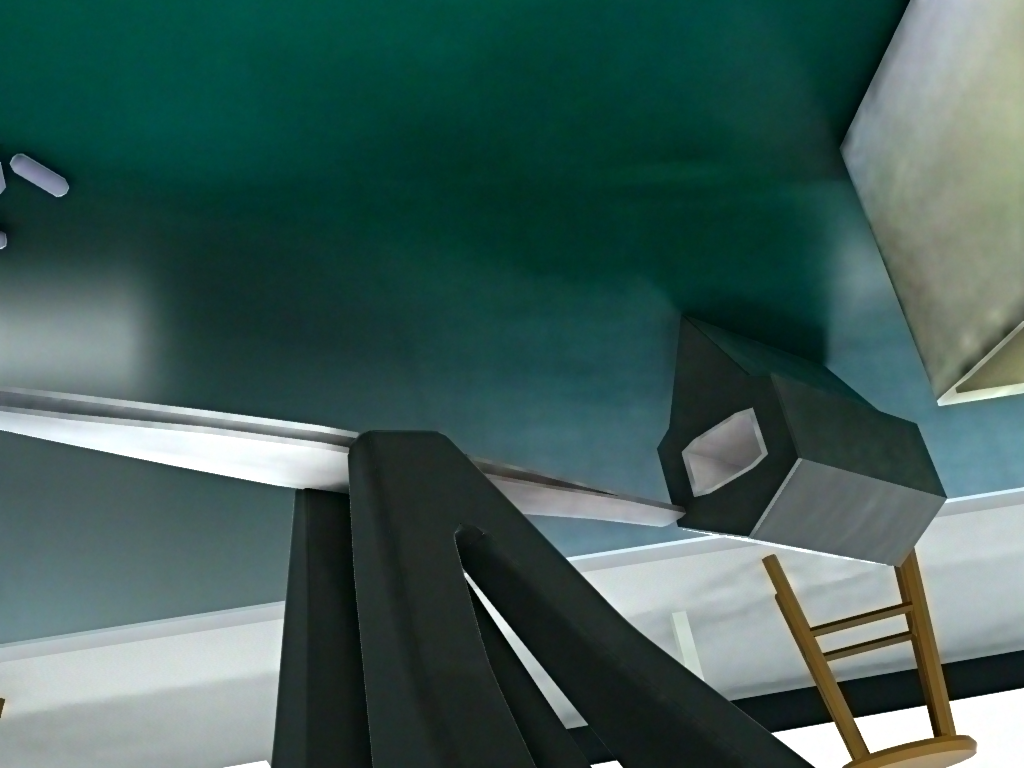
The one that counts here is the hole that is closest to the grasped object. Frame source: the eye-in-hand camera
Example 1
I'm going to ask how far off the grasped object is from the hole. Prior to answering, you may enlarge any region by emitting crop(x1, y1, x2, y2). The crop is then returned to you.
crop(510, 350, 850, 690)
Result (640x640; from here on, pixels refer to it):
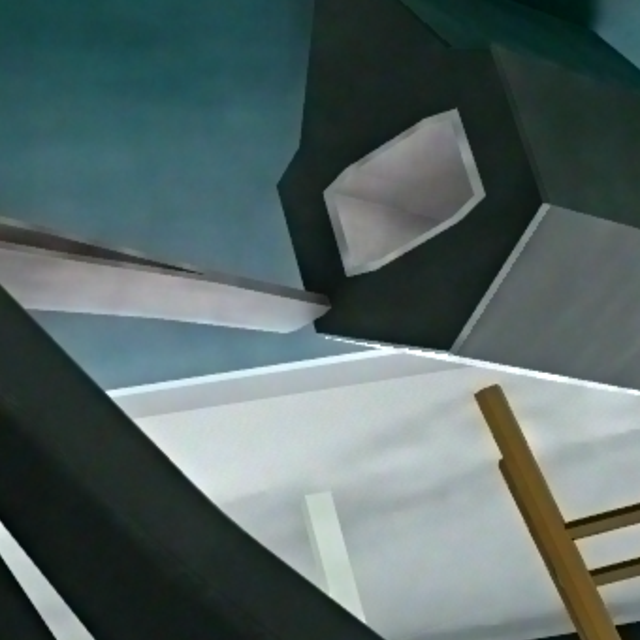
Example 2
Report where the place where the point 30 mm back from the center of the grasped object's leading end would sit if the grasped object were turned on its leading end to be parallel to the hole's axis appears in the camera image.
(45, 263)
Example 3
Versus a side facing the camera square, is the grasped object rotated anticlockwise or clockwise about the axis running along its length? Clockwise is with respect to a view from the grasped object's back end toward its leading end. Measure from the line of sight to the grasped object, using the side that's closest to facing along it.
anticlockwise
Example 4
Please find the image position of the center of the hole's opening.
(401, 193)
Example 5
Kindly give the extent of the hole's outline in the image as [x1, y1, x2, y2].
[330, 112, 476, 273]
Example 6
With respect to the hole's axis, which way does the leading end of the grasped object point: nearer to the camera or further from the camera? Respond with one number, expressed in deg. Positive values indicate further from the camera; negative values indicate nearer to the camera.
+7
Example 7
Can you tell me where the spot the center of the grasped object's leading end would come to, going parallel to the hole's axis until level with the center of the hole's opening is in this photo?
(309, 314)
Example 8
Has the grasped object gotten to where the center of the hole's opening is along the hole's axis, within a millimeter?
yes
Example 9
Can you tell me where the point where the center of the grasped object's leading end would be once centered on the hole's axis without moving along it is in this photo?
(398, 193)
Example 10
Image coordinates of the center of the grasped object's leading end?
(306, 314)
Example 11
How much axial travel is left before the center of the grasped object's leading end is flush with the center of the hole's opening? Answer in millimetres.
0.3 mm
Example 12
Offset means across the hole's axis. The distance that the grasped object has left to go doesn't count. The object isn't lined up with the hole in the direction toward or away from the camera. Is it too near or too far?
Too far
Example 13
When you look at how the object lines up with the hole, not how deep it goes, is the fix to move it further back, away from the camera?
No
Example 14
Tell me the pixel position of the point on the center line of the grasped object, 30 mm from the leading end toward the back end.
(76, 276)
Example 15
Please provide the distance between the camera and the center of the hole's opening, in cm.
17.7 cm
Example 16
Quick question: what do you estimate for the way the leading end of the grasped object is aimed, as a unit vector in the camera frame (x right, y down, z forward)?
[0.69, 0.18, 0.70]
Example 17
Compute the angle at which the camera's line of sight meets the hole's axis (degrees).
41°
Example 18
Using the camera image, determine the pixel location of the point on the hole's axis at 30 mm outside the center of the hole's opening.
(142, 126)
